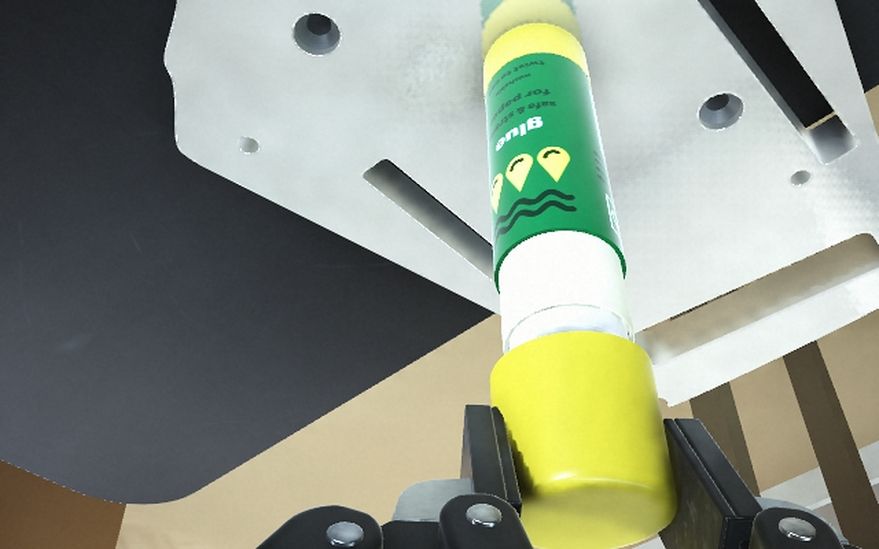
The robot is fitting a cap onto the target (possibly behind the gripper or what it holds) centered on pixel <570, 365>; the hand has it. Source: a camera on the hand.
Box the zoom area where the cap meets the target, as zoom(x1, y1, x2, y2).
zoom(340, 129, 760, 549)
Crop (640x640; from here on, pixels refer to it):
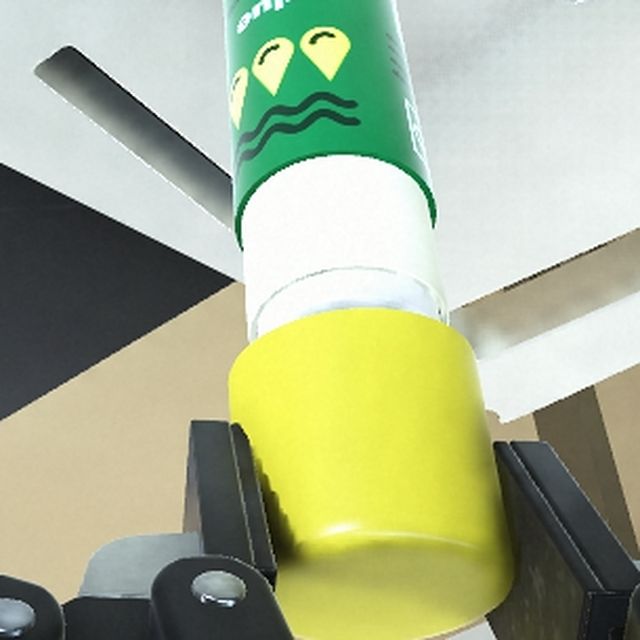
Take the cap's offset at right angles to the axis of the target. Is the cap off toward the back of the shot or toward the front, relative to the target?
Toward the front
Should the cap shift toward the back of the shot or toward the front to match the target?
Toward the back
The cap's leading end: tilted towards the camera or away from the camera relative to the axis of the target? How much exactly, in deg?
5° towards
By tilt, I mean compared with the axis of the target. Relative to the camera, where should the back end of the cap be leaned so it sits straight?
Toward the camera
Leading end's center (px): (351, 377)
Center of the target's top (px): (351, 360)
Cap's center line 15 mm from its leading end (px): (364, 483)
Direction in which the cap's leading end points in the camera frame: [-0.01, -0.78, 0.63]
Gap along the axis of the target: 7 mm
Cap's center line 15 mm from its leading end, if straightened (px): (363, 477)
